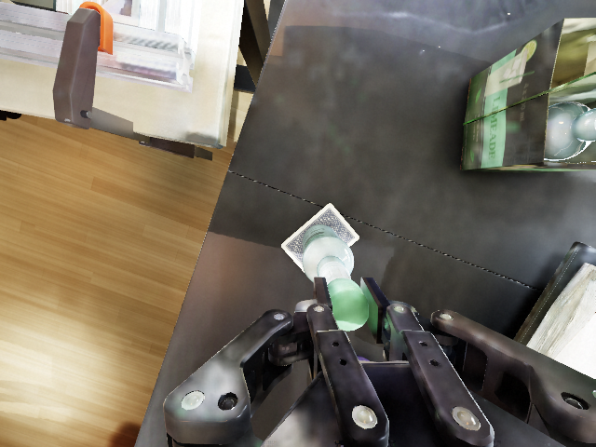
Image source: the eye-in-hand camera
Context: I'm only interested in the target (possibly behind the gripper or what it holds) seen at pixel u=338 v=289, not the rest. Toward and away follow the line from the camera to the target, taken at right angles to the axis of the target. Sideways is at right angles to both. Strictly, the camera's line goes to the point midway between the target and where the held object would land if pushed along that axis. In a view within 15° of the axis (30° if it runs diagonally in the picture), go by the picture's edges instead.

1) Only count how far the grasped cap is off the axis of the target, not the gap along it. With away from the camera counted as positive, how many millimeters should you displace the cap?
2 mm
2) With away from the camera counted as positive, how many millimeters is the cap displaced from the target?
-2 mm
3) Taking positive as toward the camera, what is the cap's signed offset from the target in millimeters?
+2 mm
